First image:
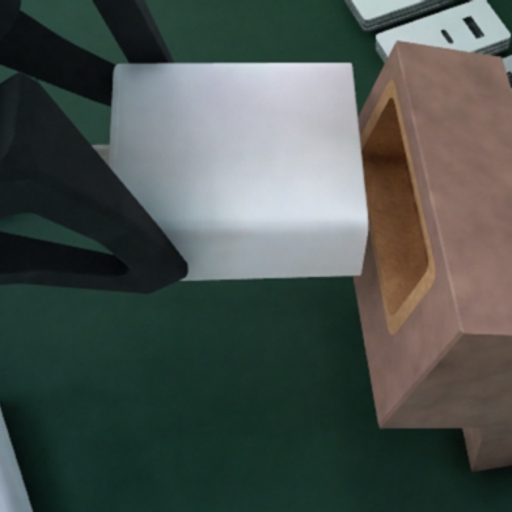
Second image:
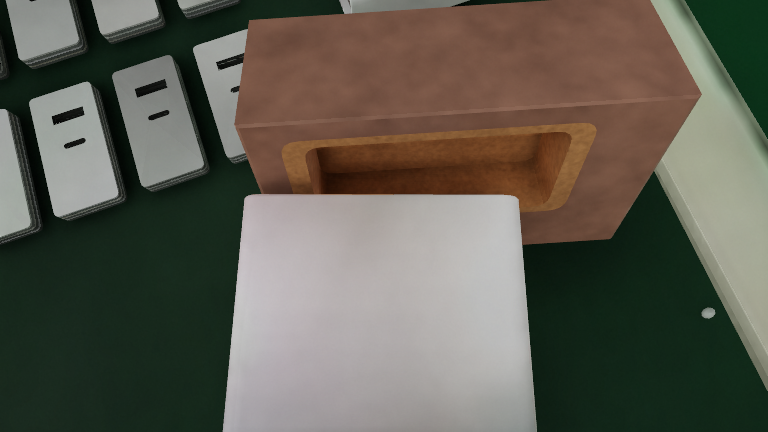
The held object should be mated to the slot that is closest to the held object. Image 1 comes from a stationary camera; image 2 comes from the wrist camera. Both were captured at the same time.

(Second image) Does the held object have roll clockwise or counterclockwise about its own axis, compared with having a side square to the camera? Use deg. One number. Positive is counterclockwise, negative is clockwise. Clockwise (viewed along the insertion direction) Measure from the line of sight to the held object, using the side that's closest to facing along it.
+1
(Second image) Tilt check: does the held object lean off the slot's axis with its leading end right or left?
Right
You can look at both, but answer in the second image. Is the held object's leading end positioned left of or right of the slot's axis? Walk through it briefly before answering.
Leading end at [381, 215], slot at [436, 179]
Gap along the axis ≈ 7.4 mm
Pushed straight in, it lands at [380, 187]
Its miss has a component of 56.4 px left
Scale that way ≈ 4.54 px/mm
Offset = 56.4 / 4.54 = 12.4 mm
Answer: Left
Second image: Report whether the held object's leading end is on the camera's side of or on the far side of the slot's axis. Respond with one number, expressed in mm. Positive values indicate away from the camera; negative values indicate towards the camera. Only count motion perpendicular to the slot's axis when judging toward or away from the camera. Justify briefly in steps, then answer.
The second image: leading end at [381, 215], slot at [436, 179]
The first image: leading end at [356, 168], slot at [391, 205]
Let g be the gap along the axis, d the offset away from the second image's camera, and s the offset to the right in the second image
s ≈ -12.4 mm
In the second image it looks 5.8 mm out along the axis: 0.8 g + 0.6 d + 0.04 s = 5.8
In the first image it looks -8.9 mm across the axis (down is positive): 0.66 d + 0.75 s = -8.9
Solving: g = 7.4 mm, d = 0.6 mm
Answer: +0.6
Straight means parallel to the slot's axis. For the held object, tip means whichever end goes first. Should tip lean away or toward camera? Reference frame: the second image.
away
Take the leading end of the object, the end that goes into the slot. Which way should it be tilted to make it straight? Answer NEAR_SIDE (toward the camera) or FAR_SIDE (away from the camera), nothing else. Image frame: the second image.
FAR_SIDE
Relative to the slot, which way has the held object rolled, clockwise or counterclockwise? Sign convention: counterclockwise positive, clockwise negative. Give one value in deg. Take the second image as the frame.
-2
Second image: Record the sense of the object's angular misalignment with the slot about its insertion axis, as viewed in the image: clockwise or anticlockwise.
clockwise
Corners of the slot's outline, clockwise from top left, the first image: [392, 92], [430, 266], [390, 321], [359, 155]
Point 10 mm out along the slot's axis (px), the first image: [355, 202]
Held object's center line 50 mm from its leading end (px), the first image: [163, 171]
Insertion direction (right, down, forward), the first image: [0.93, 0.04, 0.37]
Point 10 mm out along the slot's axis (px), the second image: [441, 217]
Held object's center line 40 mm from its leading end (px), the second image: [380, 415]
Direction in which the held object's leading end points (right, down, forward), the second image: [0.00, -0.95, 0.31]
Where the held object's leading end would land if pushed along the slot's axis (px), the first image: [381, 171]
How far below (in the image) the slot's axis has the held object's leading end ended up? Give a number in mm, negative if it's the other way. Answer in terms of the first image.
-8.8
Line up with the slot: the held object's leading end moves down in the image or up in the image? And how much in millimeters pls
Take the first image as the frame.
Down, 8.8 mm
